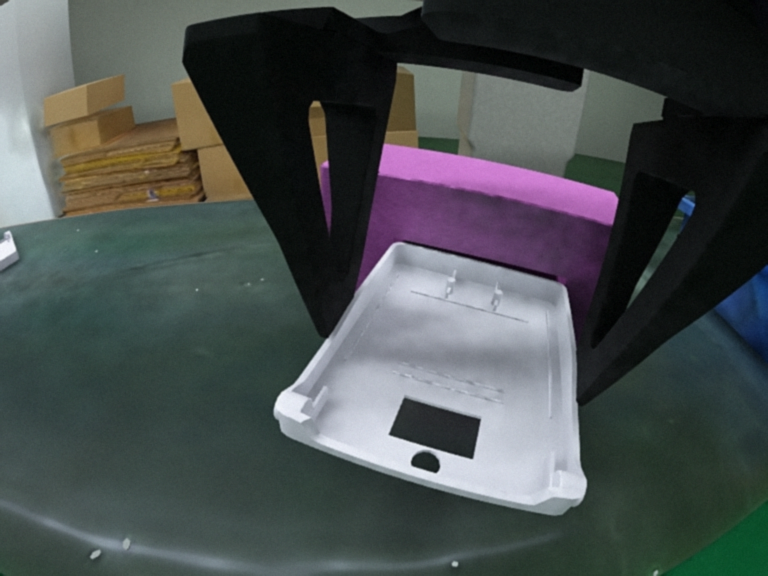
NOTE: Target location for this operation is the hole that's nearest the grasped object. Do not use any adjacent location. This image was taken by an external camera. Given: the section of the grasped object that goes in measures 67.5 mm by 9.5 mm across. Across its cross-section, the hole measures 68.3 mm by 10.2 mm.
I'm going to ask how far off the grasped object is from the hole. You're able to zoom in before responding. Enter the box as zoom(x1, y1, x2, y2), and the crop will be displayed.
zoom(280, 126, 730, 576)
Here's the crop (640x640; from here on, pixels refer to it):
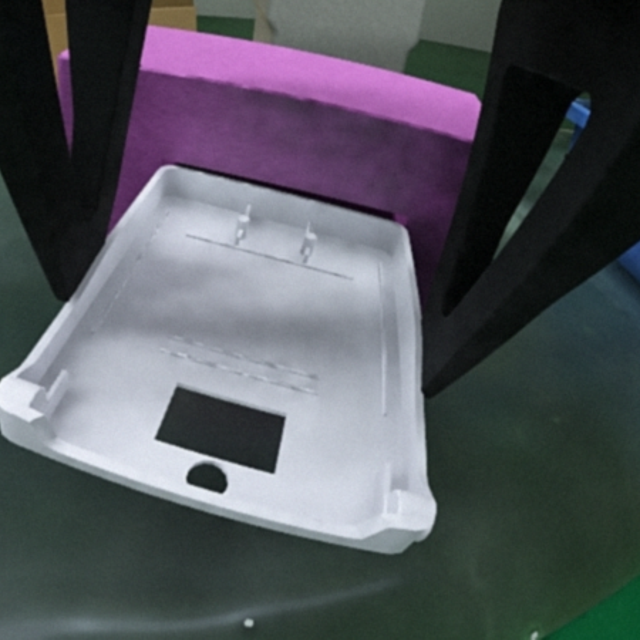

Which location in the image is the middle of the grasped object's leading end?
(281, 207)

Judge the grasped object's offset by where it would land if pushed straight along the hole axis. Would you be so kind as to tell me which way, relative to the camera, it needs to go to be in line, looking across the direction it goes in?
Toward the camera

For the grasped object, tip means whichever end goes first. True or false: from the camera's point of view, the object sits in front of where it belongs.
False

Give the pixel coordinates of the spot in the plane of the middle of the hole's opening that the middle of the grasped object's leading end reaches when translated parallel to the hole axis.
(282, 205)

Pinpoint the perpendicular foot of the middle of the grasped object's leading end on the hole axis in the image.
(281, 204)

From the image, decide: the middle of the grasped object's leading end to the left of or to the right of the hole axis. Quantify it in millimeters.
0.3 mm right

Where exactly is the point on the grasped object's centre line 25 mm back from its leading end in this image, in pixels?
(269, 258)

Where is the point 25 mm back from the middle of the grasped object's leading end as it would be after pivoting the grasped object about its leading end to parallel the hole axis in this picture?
(268, 263)

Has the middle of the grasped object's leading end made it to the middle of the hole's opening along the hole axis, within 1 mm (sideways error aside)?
yes

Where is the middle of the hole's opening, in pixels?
(281, 202)

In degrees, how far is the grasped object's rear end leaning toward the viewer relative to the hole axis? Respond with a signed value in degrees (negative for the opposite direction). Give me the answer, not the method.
+4

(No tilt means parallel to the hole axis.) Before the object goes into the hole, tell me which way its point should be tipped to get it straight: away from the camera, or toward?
Toward

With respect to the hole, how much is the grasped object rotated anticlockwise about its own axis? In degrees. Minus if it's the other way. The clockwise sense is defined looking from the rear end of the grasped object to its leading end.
-1

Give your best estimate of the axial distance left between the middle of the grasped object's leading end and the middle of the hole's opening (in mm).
0.9

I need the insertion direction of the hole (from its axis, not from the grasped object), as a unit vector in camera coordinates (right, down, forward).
[0.33, -0.55, 0.77]

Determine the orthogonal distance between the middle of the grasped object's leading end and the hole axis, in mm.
0.9
